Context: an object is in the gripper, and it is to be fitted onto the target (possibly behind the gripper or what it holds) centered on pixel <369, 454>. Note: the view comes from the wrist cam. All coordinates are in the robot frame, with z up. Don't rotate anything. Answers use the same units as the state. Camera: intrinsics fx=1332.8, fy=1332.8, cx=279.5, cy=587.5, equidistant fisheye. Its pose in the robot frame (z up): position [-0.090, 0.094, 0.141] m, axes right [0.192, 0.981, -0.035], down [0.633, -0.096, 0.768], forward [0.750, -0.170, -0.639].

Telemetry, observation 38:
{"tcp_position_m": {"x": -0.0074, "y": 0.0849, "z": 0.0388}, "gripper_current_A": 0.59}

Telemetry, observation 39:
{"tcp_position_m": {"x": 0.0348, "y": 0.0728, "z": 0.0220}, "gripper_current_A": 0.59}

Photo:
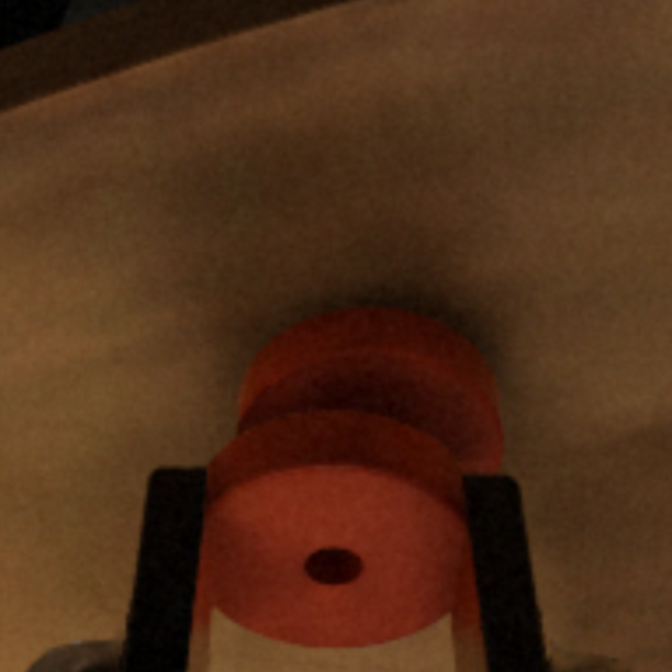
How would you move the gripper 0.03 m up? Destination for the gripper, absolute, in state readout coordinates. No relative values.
{"x": 0.0348, "y": 0.0728, "z": 0.0520}

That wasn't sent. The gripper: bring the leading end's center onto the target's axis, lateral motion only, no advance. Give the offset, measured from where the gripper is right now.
{"x": 0.0005, "y": 0.0047, "z": 0.0000}

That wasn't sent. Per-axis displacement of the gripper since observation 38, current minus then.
{"x": 0.0422, "y": -0.0121, "z": -0.0168}
